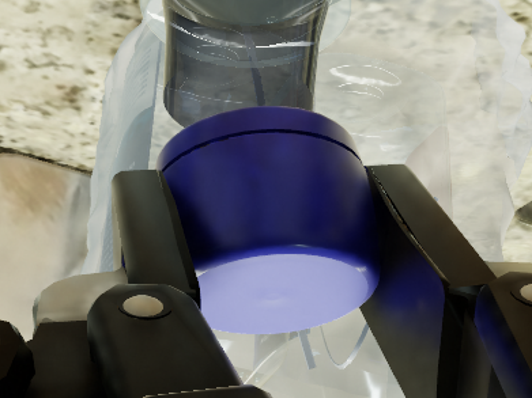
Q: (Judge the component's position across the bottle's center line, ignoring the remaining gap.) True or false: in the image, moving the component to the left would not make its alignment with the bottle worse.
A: True
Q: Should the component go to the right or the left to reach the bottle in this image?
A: The left
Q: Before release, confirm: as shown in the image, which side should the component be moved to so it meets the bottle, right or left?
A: Left
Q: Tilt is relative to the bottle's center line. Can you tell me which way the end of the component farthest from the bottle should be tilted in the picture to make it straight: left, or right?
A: Left
